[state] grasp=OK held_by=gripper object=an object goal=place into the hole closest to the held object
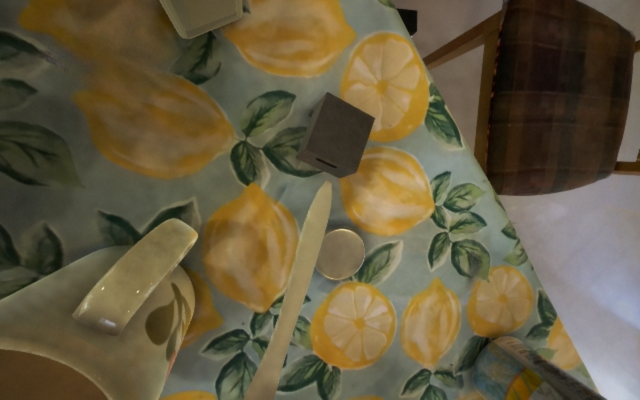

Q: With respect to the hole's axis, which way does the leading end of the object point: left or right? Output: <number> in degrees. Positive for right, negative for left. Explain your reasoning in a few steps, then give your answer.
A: Leading end at (328, 180)
50 mm back along its center line: (302, 267)
If it were straight, that would be at (297, 265)
The difference has a component of 4.8 px right
At about 1.92 px/mm, that's 4.8 / 1.92 = 2.5 mm
Its rear end leans asin(2.5 / 50) = 3° that way, so its leading end points left
Final answer: -3

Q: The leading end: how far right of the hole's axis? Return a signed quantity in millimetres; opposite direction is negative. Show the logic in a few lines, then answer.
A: Leading end at (328, 180), hole at (326, 163)
Gap along the axis ≈ 7.7 mm
Pushed straight in, it lands at (333, 167)
Its miss has a component of 8.0 px right
Scale that way ≈ 1.77 px/mm
Offset = 8.0 / 1.77 = 4.5 mm
Final answer: 4.5

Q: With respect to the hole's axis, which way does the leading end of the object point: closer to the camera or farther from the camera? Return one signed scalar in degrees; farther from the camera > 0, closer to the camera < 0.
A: 9

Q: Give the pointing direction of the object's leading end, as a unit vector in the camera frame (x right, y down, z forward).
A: [0.28, -0.91, 0.31]
